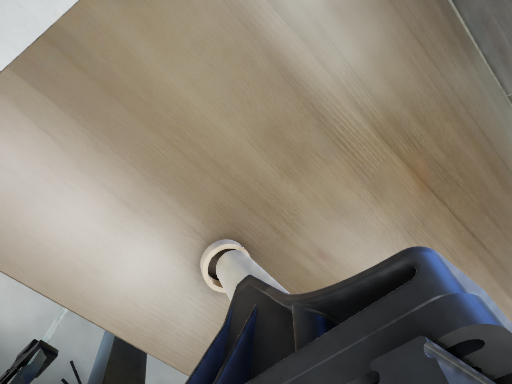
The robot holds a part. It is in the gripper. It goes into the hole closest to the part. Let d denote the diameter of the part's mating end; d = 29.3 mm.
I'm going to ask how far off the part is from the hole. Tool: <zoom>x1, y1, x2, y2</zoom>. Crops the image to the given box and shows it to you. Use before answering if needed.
<zoom>170, 210, 270, 310</zoom>
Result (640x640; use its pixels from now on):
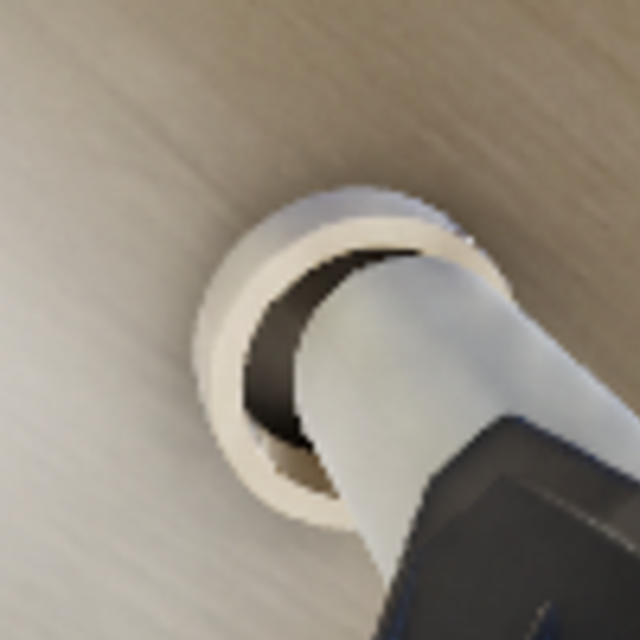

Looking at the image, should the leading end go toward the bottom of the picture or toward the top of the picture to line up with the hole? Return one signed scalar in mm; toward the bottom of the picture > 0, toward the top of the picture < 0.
0.5

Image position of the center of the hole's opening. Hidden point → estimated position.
(372, 373)

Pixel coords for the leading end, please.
(408, 369)

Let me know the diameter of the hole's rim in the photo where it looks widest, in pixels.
266 px

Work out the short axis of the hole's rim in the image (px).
236 px

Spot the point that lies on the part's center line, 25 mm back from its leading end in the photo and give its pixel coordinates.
(459, 436)

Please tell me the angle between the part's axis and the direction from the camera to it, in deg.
22°

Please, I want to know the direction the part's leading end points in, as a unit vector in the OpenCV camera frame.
[-0.31, -0.04, 0.95]

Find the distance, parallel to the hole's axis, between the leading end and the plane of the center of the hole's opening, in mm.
1.1 mm

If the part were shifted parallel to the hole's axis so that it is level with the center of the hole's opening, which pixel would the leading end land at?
(405, 365)
